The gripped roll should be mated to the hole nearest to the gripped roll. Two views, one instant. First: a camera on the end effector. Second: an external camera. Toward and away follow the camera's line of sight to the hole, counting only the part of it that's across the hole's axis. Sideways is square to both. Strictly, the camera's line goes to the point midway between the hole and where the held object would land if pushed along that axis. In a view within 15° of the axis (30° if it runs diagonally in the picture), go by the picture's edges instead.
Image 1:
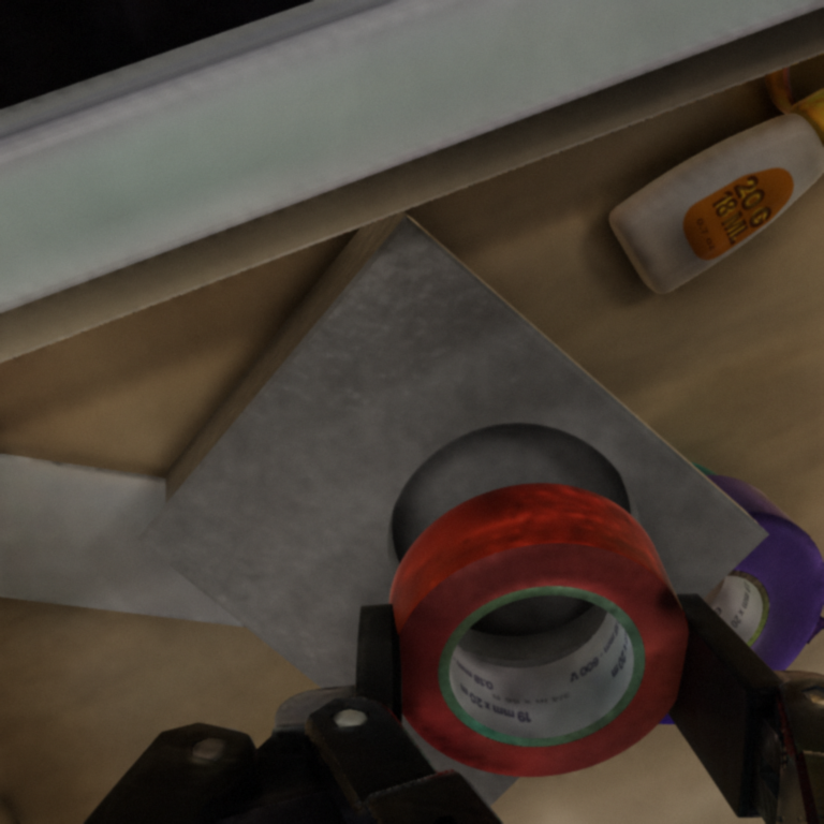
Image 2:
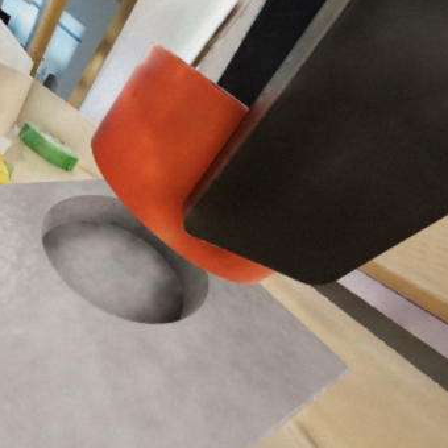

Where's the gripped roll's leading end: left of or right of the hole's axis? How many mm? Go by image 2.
Right, 4.5 mm
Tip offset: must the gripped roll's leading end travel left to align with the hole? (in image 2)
Yes
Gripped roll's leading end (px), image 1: (525, 601)
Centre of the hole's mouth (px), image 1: (513, 545)
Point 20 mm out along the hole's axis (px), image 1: (519, 581)
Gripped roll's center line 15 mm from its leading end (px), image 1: (539, 652)
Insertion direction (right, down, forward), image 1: [0.06, -0.20, 0.98]
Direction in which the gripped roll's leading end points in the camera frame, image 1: [-0.04, -0.40, 0.91]
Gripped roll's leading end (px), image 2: (176, 199)
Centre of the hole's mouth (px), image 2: (125, 246)
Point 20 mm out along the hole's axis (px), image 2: (162, 187)
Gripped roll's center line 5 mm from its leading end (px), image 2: (194, 182)
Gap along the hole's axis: 18.0 mm
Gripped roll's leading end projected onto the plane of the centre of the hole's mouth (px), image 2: (140, 250)
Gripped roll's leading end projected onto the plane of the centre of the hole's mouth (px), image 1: (520, 566)
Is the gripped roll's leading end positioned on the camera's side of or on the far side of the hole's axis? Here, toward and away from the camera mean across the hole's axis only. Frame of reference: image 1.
Far side
